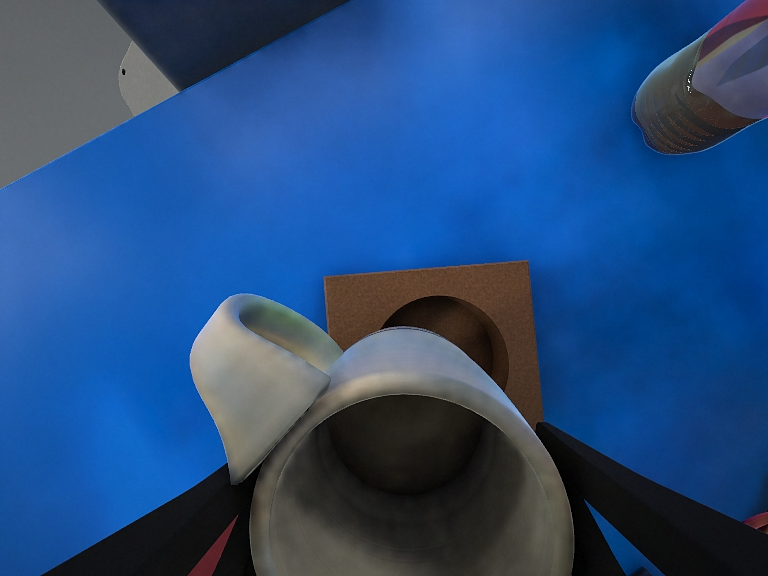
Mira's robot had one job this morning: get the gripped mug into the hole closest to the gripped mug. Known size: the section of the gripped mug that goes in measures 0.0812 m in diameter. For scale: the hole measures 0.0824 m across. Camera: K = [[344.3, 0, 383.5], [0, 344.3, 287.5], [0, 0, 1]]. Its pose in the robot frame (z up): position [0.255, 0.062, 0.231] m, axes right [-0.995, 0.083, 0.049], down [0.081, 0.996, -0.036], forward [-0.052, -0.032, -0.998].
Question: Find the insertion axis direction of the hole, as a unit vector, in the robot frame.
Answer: [0.00, 0.00, -1.00]

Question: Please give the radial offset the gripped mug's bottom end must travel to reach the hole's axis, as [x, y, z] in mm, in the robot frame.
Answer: [-25.1, -13.2, 0.0]

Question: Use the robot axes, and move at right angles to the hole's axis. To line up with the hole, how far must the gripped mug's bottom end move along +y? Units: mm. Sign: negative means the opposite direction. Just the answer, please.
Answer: -13.2

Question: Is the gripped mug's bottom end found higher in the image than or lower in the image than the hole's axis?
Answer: lower

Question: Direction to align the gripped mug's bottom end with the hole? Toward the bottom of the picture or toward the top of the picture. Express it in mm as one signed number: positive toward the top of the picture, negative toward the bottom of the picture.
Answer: 15.3

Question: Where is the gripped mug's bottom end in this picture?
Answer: x=403, y=404

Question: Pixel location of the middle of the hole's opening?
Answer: x=440, y=365

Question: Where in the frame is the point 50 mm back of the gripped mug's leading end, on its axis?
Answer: x=407, y=444

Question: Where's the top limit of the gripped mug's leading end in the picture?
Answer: x=403, y=326

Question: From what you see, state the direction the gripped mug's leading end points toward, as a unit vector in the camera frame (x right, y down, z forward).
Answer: [0.03, 0.04, 1.00]

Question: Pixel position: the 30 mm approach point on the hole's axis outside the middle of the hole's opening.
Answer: x=452, y=376

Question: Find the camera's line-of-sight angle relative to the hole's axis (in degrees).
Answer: 15.9°

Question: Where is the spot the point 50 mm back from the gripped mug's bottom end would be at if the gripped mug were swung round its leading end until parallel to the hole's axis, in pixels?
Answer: x=418, y=444

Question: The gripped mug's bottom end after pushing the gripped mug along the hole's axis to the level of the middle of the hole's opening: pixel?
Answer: x=399, y=392

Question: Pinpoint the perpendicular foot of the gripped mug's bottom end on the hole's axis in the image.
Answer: x=449, y=373

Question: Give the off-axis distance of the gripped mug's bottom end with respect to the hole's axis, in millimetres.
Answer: 28.3 mm
